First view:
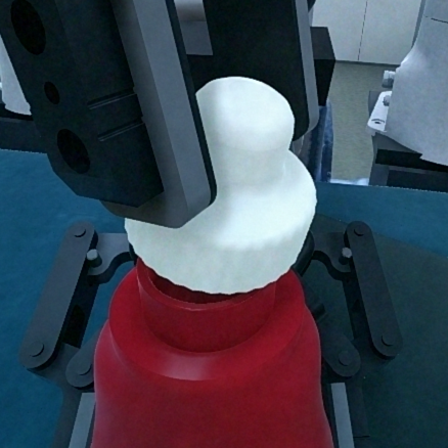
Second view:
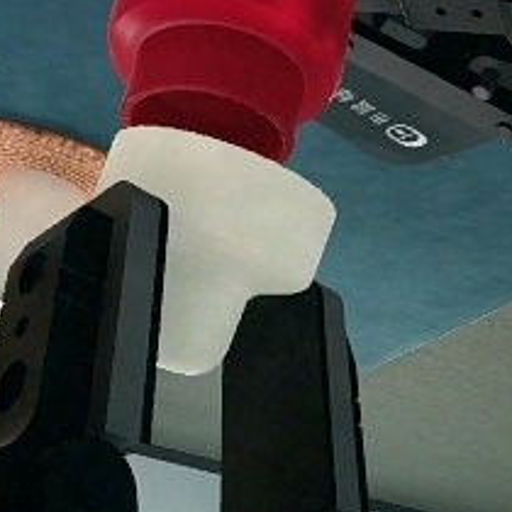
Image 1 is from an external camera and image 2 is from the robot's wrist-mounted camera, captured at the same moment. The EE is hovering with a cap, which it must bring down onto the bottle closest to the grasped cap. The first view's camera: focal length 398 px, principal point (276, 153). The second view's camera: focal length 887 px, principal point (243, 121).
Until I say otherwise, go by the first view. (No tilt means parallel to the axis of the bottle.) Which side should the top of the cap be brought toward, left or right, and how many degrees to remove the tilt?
Left, 11°
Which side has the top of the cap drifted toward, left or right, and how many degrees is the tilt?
Right, 11°
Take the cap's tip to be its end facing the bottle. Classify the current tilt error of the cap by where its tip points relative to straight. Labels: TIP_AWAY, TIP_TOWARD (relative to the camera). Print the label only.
TIP_AWAY
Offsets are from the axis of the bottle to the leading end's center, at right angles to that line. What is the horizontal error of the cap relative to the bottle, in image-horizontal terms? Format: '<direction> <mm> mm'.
right 2.1 mm
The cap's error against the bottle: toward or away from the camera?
Away
